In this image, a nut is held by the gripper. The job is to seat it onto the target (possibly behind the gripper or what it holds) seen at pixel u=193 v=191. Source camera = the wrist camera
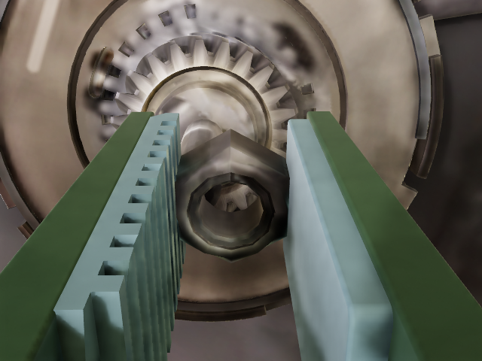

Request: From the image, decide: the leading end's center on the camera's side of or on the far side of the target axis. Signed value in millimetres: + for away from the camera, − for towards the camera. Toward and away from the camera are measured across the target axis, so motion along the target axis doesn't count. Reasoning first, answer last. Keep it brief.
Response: Leading end at [231, 186], target at [193, 191]
Gap along the axis ≈ 3.0 mm
Pushed straight on, it lands at [231, 180]
Its miss has a component of 14.4 px towards the camera
Scale that way ≈ 5.73 px/mm
Offset = 14.4 / 5.73 = 2.5 mm
Answer: -2.5

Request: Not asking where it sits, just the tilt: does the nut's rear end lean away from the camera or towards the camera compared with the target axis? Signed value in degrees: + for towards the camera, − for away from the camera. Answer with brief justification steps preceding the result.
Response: If it were straight, the nut would be seen about 20° from end-on
It's seen about 27° from end-on
Its rear end leans 27 - 20 = 7° away from the camera, so its leading end points towards the camera
Answer: -7
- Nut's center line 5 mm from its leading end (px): [230, 201]
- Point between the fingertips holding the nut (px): [231, 186]
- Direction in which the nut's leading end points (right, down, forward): [-0.01, -0.44, 0.90]
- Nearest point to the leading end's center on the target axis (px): [192, 197]
